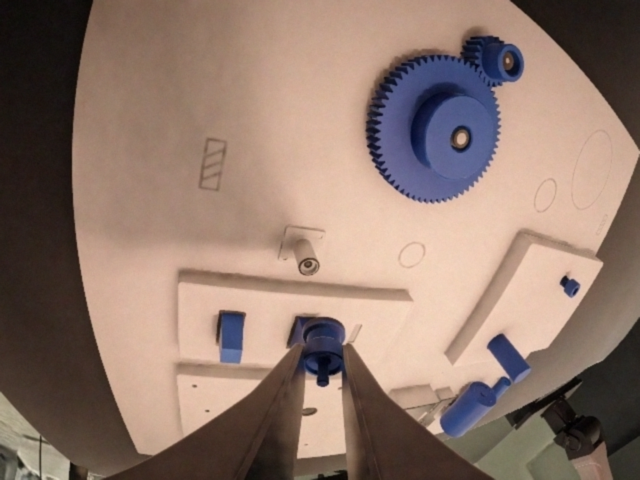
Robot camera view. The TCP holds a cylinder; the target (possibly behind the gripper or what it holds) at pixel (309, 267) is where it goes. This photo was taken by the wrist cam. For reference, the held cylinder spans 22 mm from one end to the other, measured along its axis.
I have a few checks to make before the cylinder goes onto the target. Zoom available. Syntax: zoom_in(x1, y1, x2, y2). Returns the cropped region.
zoom_in(210, 200, 420, 410)
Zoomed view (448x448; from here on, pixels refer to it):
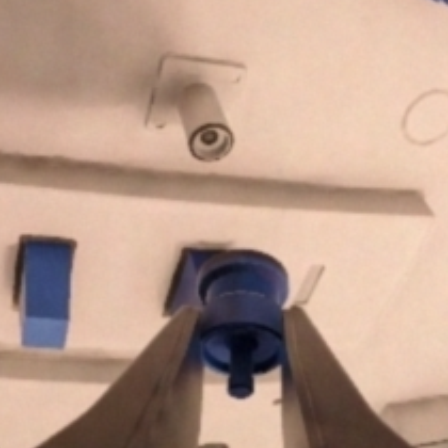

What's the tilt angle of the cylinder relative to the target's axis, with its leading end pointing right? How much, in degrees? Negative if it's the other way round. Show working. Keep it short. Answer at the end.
Leading end at [243, 279]
20 mm back along its center line: [240, 379]
If it were straight, that would be at [276, 377]
The difference has a component of 34.6 px left
At about 7.13 px/mm, that's 34.6 / 7.13 = 4.9 mm
Its rear end leans asin(4.9 / 20) = 14° that way, so its leading end points right
Answer: 14

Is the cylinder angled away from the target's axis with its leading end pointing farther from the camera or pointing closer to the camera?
Farther

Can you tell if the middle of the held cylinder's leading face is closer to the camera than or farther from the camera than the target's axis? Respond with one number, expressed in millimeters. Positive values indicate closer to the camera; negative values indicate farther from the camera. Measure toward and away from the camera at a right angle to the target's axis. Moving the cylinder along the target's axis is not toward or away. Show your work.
Leading end at [243, 279], target at [211, 144]
Gap along the axis ≈ 24.7 mm
Pushed straight on, it lands at [212, 186]
Its miss has a component of 39.9 px farther from the camera
Scale that way ≈ 4.22 px/mm
Offset = 39.9 / 4.22 = 9.5 mm
Answer: -9.5
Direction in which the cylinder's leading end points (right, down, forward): [0.03, -0.49, 0.87]
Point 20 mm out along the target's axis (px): [237, 215]
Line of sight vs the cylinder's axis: 46°
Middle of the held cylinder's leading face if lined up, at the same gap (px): [244, 235]
